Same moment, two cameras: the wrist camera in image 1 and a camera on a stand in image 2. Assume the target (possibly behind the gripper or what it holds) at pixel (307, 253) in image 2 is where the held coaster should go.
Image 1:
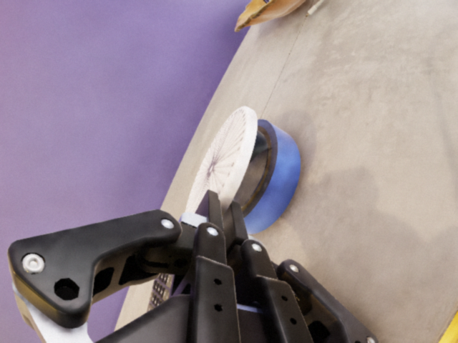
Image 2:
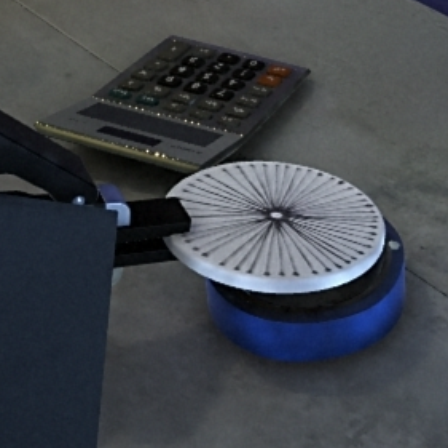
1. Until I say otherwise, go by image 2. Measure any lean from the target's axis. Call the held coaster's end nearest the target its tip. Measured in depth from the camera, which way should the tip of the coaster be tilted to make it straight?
Away from the camera

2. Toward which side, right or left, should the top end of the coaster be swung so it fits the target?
left

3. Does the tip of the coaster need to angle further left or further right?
Further right

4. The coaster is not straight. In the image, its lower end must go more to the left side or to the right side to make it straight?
right

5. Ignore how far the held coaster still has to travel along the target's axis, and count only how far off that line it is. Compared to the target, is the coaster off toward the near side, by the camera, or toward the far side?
Toward the near side, 2.8 mm.

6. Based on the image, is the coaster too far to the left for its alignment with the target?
Yes

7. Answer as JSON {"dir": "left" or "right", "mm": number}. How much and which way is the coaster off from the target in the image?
{"dir": "left", "mm": 15.4}
